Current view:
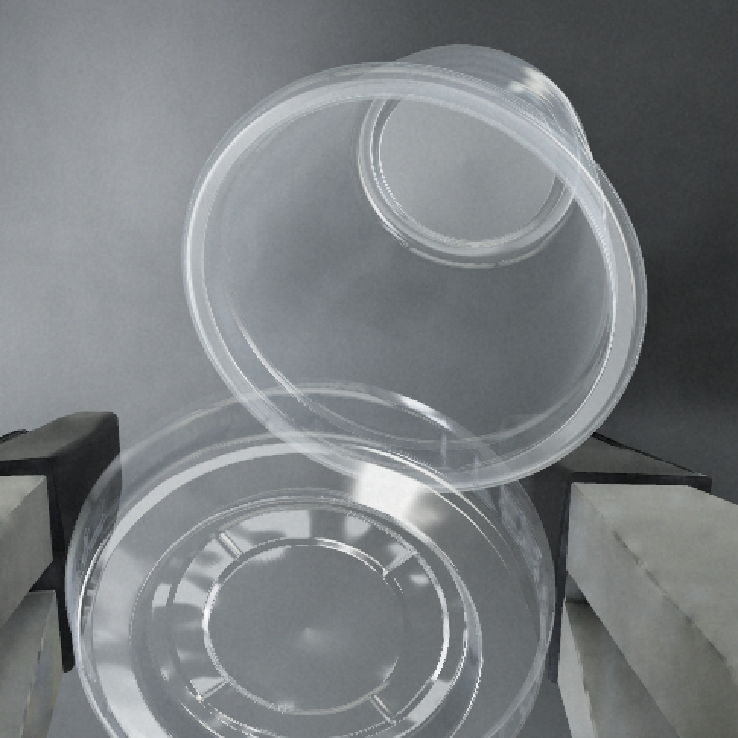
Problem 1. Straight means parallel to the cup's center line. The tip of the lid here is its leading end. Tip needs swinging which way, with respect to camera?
Toward the camera.
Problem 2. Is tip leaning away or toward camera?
away
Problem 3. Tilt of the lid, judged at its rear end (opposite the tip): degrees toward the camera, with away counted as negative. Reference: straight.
10°
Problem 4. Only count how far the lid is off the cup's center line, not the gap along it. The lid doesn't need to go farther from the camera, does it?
No, it doesn't.
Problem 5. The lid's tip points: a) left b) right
a
